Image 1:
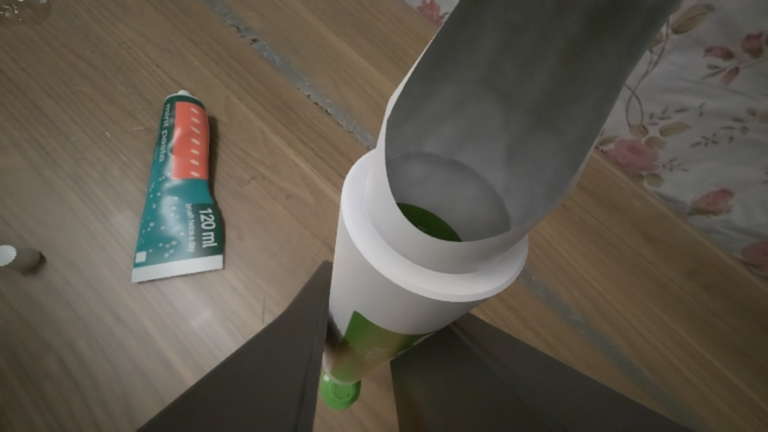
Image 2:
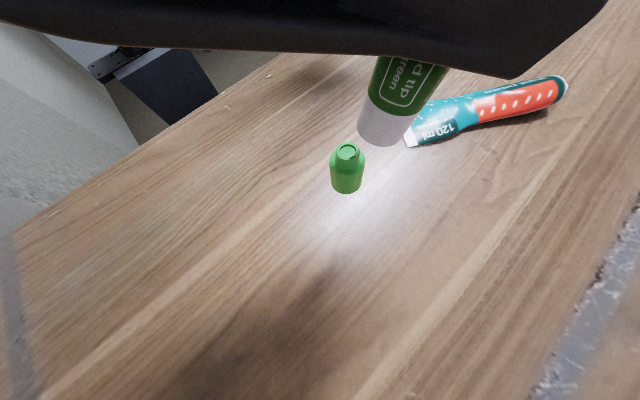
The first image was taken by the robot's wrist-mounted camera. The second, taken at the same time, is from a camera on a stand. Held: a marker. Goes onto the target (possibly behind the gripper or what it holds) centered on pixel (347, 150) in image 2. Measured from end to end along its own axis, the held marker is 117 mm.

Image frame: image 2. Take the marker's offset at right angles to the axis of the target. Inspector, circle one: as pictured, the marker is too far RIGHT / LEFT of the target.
Right
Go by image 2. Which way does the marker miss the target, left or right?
right
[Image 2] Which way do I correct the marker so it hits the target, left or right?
left
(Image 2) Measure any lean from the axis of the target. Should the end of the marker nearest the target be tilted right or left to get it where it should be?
right
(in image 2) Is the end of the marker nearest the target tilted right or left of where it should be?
left
